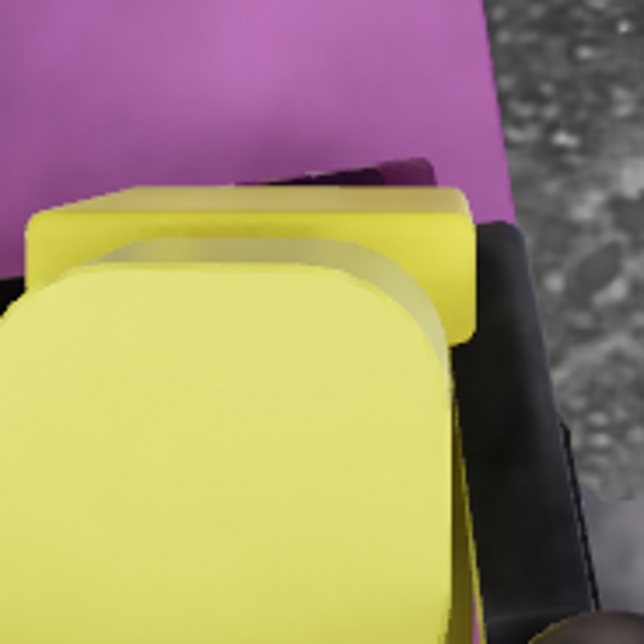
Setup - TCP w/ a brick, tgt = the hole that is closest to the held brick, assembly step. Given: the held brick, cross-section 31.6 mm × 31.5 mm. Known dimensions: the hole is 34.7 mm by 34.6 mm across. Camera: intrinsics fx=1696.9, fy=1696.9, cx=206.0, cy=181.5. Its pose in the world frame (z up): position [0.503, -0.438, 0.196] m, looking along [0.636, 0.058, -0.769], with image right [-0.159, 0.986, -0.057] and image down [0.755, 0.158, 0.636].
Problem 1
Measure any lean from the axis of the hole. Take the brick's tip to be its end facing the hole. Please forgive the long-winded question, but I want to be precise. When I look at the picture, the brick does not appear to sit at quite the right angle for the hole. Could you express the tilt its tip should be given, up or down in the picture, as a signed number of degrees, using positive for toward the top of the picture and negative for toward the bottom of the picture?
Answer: -4°
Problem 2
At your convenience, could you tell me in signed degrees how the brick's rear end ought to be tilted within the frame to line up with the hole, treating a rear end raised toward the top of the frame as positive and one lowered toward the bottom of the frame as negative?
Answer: +4°
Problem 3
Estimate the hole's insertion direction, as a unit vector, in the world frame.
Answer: [0.67, 0.00, -0.75]
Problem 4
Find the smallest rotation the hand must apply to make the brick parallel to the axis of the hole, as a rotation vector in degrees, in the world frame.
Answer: [-8, -6, -7]
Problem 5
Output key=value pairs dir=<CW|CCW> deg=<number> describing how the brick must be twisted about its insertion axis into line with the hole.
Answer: dir=CCW deg=8
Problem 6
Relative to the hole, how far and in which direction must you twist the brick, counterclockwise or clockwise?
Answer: Twist it 8° counterclockwise.
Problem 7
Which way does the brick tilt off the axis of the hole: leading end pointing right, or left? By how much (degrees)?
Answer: 12° right
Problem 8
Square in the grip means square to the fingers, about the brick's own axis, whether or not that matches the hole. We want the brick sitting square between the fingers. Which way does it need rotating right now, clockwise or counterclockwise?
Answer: It needs rotating counterclockwise, by 7°.
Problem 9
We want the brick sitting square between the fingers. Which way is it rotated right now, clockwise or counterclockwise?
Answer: Right now it's rotated clockwise, by 7°.
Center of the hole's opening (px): (283, 358)
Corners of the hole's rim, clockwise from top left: (78, 207), (432, 154), (485, 509), (131, 567)
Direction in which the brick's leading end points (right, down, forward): [0.14, -0.04, 0.99]
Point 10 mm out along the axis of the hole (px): (295, 367)
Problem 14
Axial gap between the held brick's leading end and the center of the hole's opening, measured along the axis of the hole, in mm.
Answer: Can't tell exactly when looking along the axis: about 1 to 19 mm. A side view would help.
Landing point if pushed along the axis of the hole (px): (283, 353)
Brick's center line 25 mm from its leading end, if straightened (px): (329, 383)
